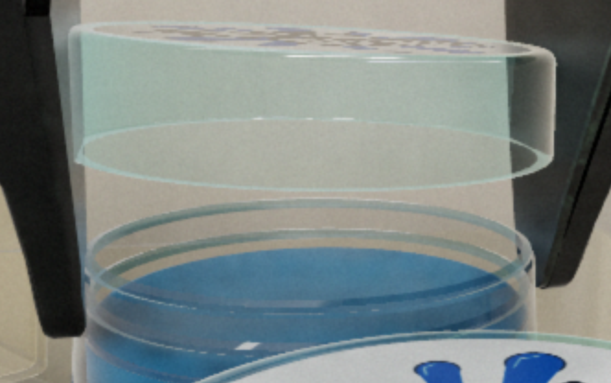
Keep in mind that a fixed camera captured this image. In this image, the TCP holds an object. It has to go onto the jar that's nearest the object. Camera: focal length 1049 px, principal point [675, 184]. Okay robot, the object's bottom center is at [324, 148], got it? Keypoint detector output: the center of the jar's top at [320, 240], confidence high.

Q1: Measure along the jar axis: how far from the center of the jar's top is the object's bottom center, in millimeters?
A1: 14 mm
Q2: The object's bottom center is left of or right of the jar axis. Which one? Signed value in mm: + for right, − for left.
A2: 0
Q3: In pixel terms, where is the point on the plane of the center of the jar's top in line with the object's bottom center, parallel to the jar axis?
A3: [324, 245]
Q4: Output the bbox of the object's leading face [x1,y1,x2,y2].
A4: [61, 118, 552, 192]
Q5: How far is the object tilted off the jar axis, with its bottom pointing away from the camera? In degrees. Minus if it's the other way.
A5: -1
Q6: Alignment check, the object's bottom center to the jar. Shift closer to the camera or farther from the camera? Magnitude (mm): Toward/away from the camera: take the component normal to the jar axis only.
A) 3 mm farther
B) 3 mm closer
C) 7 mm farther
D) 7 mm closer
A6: A
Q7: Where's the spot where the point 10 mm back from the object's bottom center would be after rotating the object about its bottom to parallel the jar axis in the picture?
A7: [325, 79]
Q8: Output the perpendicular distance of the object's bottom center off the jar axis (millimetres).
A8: 3
